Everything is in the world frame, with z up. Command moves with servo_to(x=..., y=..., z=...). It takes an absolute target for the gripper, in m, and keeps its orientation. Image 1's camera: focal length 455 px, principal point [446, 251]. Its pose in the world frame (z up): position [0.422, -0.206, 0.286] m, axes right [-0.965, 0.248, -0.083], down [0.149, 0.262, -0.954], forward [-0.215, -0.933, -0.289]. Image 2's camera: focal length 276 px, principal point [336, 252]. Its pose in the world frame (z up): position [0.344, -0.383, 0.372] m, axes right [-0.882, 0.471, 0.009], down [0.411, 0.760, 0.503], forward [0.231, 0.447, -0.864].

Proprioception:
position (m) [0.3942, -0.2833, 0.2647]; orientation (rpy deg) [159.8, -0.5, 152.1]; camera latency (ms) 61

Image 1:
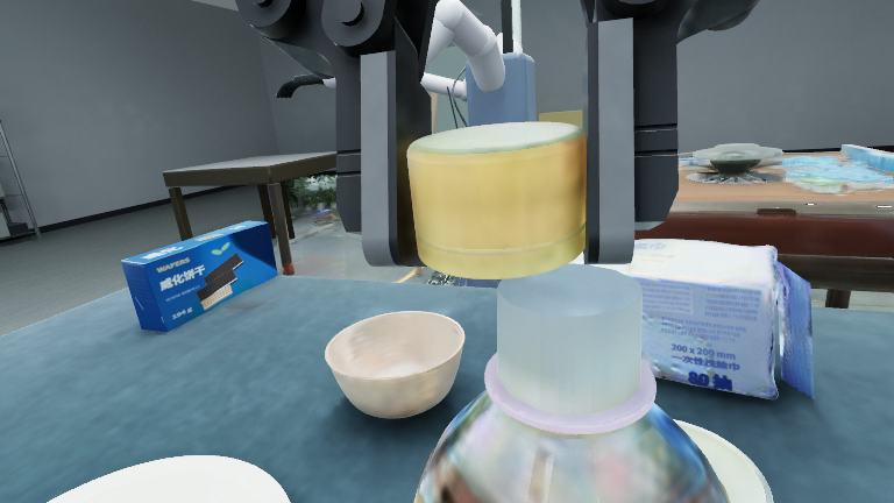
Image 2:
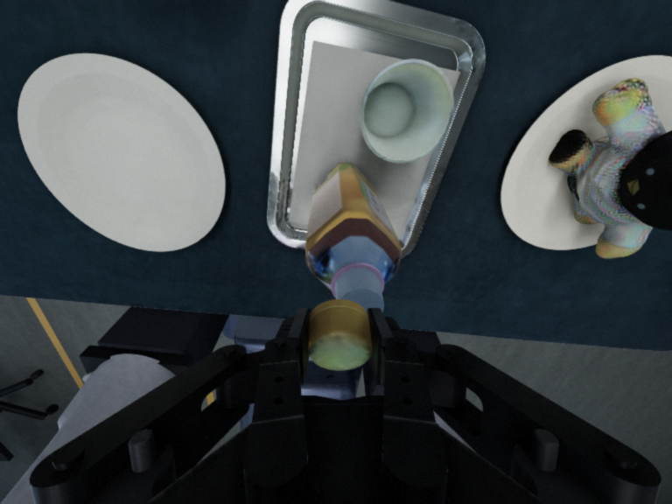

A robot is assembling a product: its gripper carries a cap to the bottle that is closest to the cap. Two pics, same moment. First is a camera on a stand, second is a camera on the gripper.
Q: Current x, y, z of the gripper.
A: [0.3942, -0.2833, 0.2647]
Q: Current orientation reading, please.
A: [159.8, -0.5, 152.1]
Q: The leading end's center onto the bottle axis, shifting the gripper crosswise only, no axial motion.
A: servo_to(x=0.3828, y=-0.2780, z=0.2647)
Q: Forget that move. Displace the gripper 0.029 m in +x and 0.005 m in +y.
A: servo_to(x=0.4232, y=-0.2783, z=0.2647)
